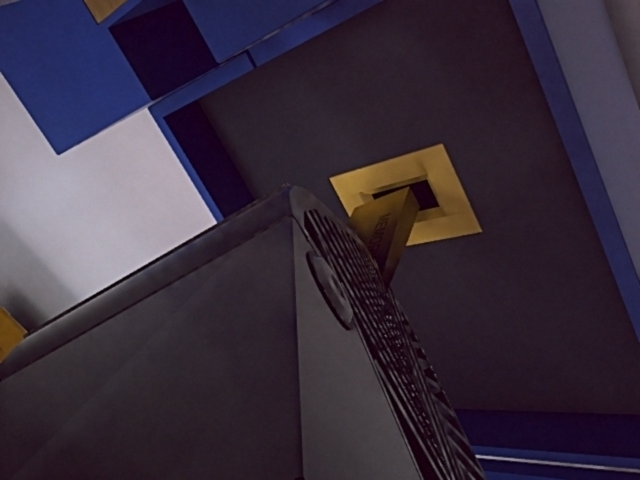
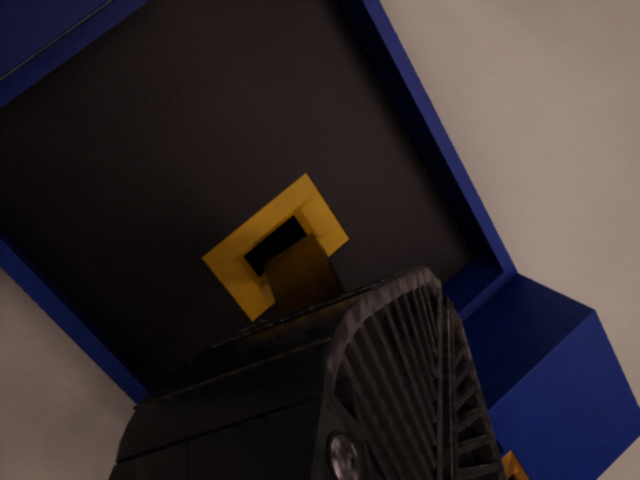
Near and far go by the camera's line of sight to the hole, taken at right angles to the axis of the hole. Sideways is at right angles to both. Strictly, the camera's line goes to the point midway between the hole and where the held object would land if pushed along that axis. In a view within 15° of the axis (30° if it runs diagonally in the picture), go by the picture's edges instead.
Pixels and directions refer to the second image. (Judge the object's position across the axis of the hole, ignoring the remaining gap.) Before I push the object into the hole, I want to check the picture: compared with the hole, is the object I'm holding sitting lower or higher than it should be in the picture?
lower
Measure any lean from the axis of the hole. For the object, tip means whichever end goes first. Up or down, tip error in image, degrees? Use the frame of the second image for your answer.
Up 7°
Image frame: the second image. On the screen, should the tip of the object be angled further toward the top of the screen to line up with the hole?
No
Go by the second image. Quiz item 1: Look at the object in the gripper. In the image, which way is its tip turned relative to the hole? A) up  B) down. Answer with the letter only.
A
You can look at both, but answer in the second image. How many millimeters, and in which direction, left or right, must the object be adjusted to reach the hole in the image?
1 mm, left
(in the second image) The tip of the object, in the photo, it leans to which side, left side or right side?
right
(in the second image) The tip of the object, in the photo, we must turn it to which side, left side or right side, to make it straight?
left
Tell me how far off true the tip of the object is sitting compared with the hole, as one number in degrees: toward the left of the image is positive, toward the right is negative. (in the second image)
-14°
